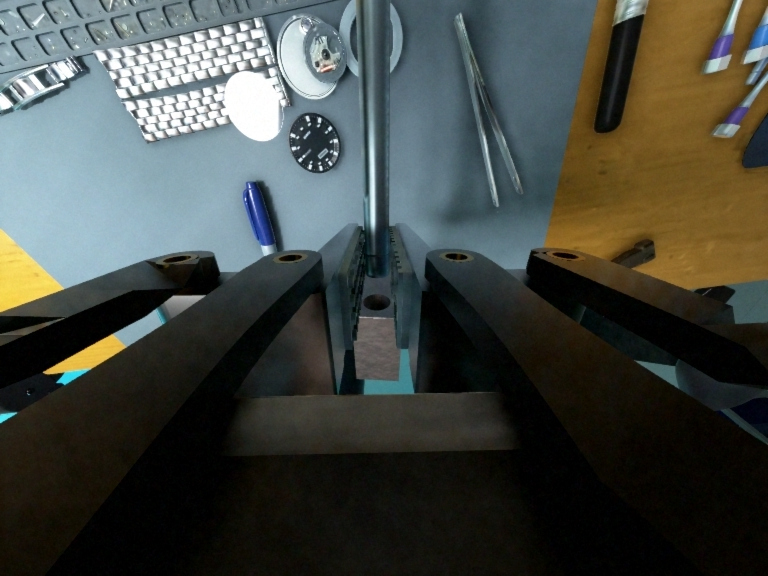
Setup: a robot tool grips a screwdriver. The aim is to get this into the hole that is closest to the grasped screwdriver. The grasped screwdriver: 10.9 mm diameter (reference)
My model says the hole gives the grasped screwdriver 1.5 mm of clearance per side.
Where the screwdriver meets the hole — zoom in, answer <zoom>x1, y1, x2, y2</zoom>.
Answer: <zoom>310, 150, 490, 330</zoom>
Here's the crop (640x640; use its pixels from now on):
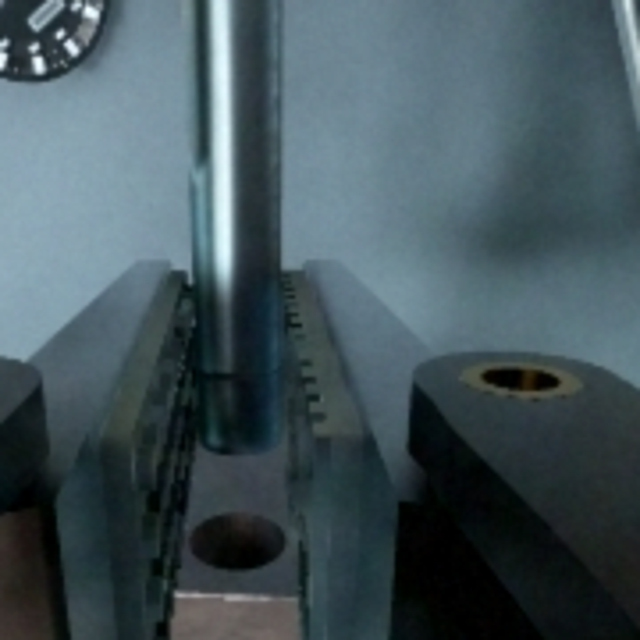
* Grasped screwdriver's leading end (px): (239, 441)
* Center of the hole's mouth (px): (237, 540)
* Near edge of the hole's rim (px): (237, 571)
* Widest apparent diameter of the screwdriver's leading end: 82 px
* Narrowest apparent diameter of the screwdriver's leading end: 30 px
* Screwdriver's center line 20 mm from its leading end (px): (237, 289)
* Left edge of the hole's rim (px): (189, 541)
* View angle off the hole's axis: 53.2 degrees
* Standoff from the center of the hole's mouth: 16.3 mm
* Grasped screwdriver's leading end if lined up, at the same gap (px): (236, 441)
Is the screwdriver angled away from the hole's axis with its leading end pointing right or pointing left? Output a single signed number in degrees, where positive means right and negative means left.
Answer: 0.4
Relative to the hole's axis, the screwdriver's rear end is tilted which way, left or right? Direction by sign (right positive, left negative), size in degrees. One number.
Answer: -0.4
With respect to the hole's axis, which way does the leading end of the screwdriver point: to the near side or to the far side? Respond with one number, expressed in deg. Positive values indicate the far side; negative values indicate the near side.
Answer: -9.0
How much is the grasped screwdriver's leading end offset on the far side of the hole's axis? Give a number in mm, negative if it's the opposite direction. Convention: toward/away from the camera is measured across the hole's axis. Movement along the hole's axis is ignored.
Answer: 0.0
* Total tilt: 9.1 degrees
